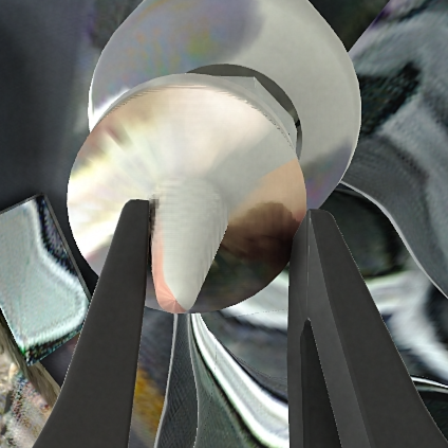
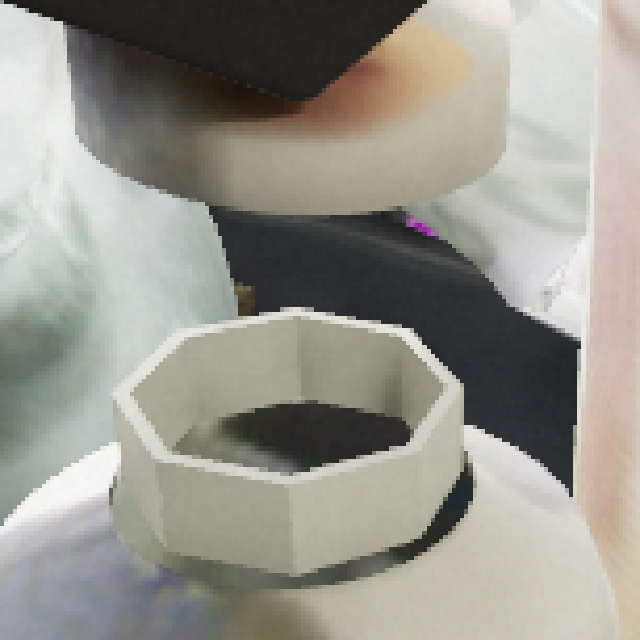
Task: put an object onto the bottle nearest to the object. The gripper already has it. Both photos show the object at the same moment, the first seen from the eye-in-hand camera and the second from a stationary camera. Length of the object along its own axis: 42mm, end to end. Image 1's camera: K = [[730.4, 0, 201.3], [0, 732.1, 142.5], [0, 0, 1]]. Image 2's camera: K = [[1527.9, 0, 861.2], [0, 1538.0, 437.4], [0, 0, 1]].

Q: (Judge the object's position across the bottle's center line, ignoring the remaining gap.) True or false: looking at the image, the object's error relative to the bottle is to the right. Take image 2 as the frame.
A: True

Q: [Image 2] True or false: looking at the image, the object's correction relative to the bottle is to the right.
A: False

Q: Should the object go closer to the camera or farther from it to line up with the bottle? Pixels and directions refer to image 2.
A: Closer

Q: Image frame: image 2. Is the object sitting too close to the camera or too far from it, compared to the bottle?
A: Too far

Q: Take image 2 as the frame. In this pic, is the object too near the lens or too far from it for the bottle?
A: Too far
